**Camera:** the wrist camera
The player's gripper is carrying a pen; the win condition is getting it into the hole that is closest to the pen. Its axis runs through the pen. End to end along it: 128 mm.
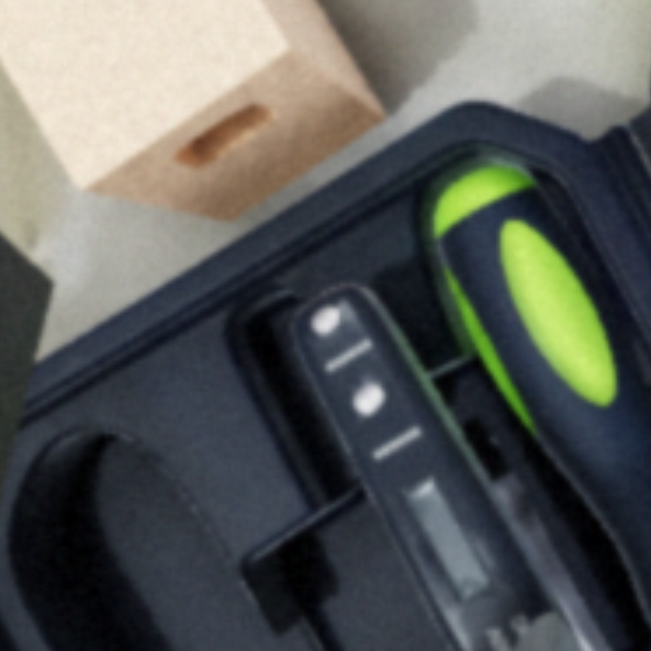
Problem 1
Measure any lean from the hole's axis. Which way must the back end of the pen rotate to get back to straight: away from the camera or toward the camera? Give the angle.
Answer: Away from the camera, 8°
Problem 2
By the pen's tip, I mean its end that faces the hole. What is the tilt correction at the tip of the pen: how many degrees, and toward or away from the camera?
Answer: 8° toward the camera
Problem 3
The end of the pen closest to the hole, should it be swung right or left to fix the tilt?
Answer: It should be swung left.
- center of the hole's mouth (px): [225, 136]
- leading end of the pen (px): [324, 297]
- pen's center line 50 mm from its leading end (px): [472, 563]
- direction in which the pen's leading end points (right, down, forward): [-0.50, -0.85, 0.16]
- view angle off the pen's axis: 71 degrees
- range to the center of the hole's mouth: 18.5 cm
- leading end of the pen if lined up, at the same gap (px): [326, 301]
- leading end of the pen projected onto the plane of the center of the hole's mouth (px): [221, 129]
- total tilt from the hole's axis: 8 degrees
